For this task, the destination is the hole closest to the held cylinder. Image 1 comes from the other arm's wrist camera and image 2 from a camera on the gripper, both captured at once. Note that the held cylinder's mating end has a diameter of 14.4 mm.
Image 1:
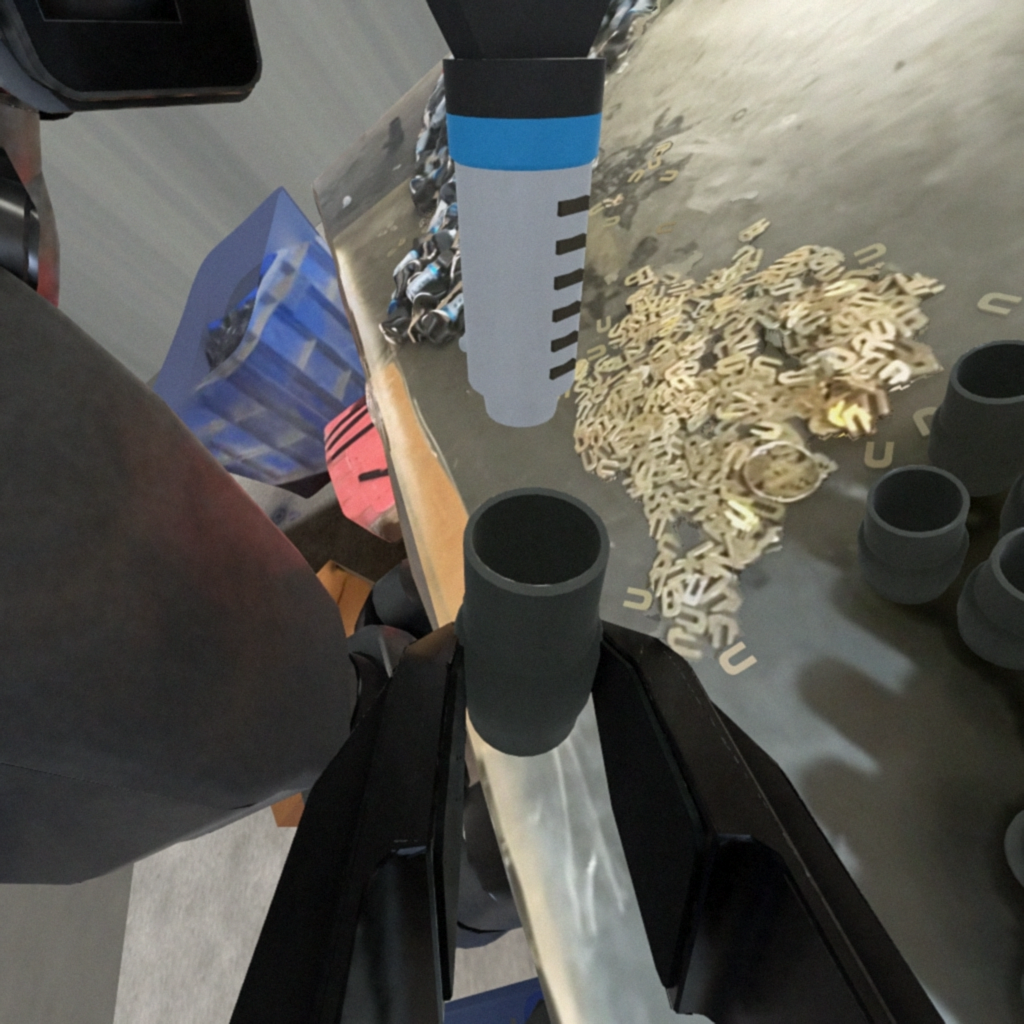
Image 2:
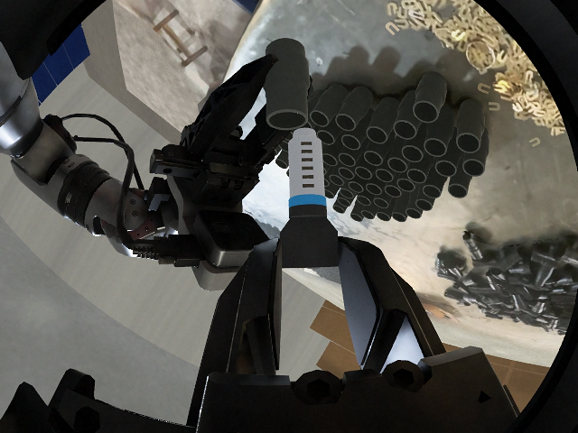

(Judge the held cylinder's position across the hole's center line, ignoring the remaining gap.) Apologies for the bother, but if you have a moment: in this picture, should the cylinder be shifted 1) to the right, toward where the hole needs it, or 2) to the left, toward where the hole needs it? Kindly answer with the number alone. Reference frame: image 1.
1
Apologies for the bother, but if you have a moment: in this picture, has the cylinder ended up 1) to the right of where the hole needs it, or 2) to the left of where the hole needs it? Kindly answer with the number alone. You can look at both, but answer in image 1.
2
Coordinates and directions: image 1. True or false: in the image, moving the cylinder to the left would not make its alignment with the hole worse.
False
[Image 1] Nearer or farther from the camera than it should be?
farther
